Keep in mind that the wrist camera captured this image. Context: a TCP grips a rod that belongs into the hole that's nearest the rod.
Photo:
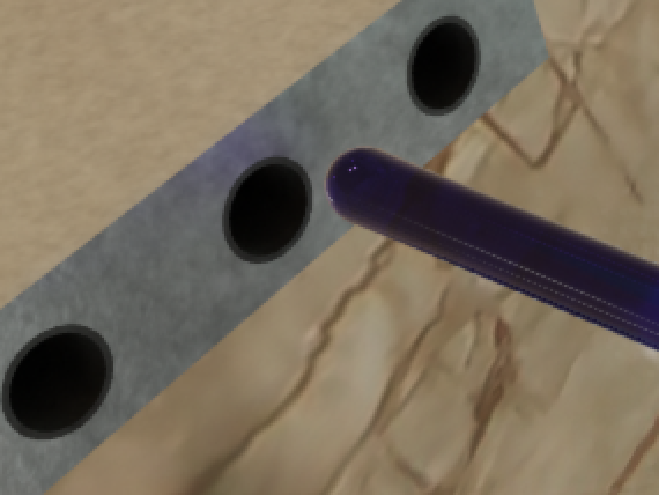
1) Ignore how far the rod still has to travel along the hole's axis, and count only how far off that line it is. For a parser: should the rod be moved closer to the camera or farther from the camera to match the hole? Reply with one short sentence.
It should be moved closer to the camera.
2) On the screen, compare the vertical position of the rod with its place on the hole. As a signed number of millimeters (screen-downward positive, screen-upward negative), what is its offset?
-4.7 mm
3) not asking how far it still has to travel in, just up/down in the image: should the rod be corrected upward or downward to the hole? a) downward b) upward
a
